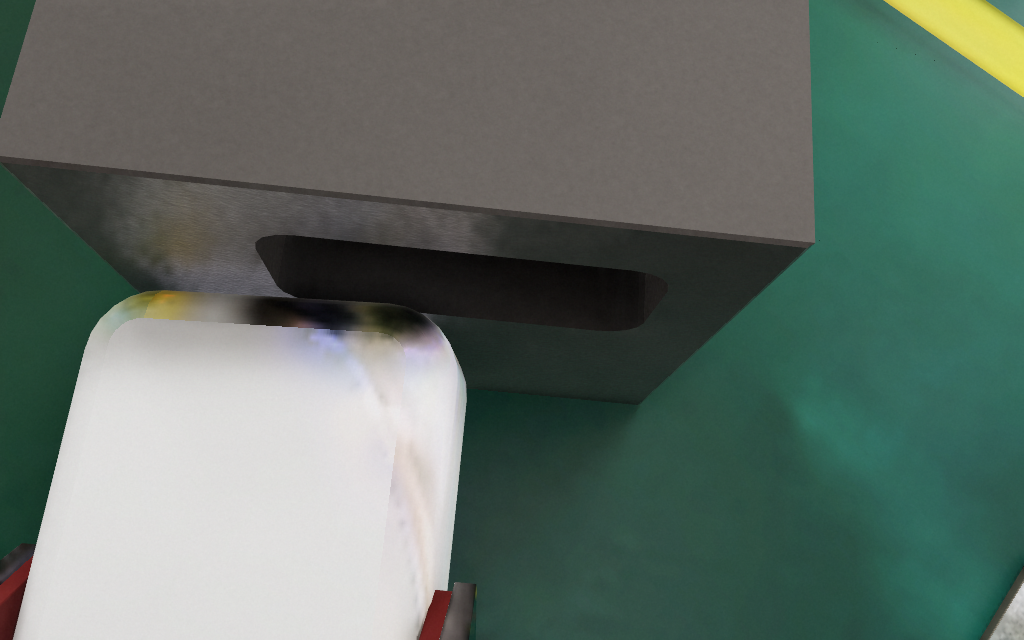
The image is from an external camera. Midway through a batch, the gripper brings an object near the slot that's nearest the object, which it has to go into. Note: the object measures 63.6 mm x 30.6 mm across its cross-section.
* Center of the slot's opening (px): (462, 288)
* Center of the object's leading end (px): (295, 314)
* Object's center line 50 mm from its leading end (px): (246, 601)
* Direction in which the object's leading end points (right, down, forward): [0.08, -0.95, 0.30]
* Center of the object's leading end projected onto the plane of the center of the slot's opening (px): (297, 300)
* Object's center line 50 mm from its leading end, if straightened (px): (247, 601)
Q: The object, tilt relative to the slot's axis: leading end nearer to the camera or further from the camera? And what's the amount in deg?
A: 0 deg
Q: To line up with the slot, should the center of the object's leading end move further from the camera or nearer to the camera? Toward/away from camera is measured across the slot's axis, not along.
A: Nearer
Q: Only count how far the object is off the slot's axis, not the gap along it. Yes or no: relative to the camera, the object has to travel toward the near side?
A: Yes
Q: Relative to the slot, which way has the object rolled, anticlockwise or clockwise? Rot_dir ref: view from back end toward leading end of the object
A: Anticlockwise
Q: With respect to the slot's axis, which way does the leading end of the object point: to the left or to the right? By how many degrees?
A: 0 deg
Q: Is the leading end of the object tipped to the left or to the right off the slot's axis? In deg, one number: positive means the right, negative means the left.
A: 0
